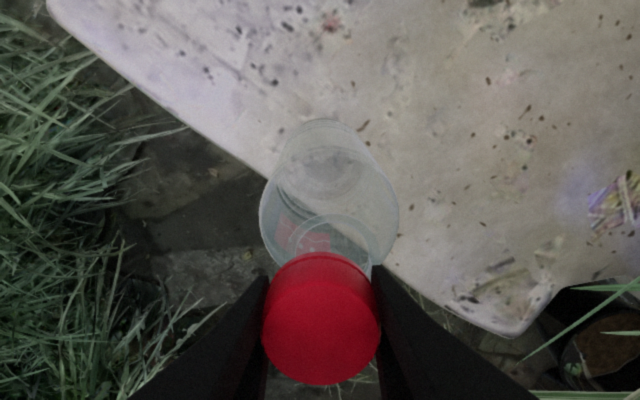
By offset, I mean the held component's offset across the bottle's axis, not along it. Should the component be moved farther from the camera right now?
No
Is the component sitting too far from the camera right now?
Yes
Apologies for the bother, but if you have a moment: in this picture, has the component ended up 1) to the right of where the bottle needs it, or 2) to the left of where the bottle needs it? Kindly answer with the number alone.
2
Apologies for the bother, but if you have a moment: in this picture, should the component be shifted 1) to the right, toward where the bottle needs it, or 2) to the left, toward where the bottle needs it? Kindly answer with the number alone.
1
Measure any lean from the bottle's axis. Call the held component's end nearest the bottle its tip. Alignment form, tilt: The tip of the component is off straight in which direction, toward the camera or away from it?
The tip is off straight by 2.0° away from the camera.
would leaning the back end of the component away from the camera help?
yes
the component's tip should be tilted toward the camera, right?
yes
